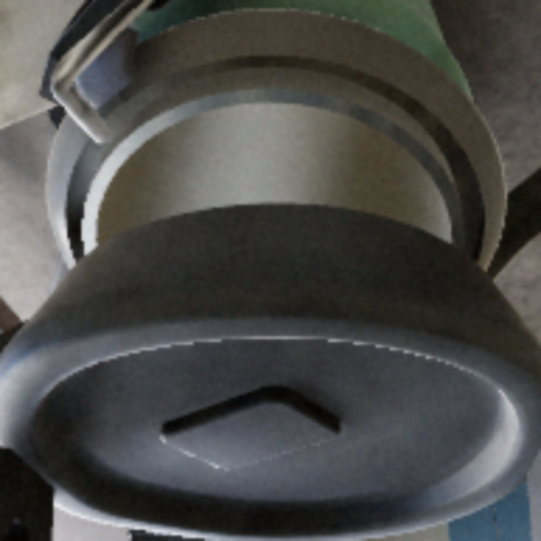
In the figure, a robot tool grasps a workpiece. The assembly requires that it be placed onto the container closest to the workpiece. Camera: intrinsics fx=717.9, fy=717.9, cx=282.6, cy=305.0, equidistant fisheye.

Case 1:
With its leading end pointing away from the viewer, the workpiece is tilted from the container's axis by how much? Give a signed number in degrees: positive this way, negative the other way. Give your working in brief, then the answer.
Leading end at (268, 358)
10 mm back along its center line: (267, 413)
If it were straight, that would be at (266, 408)
The difference has a component of 5.5 px away from the viewer
At about 3.65 px/mm, that's 5.5 / 3.65 = 1.5 mm
Its back end leans asin(1.5 / 10) = 9° that way, so its leading end points toward the viewer
So: -9
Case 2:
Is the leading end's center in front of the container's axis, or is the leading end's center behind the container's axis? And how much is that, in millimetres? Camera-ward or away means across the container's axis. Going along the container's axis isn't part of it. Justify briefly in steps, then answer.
Leading end at (268, 358), container at (272, 259)
Gap along the axis ≈ 19.6 mm
Pushed straight on, it lands at (272, 274)
Its miss has a component of 15.2 px away from the viewer
Scale that way ≈ 4.01 px/mm
Offset = 15.2 / 4.01 = 3.8 mm
So: behind, 3.8 mm
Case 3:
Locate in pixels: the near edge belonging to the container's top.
(281, 87)
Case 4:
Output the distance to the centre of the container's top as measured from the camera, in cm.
12.8 cm
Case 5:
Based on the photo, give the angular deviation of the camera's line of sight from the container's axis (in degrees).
43 degrees
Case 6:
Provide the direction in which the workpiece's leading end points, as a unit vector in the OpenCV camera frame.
[0.01, -0.82, 0.57]
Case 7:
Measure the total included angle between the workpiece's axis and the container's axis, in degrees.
9 degrees
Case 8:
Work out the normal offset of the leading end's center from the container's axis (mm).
3.8 mm
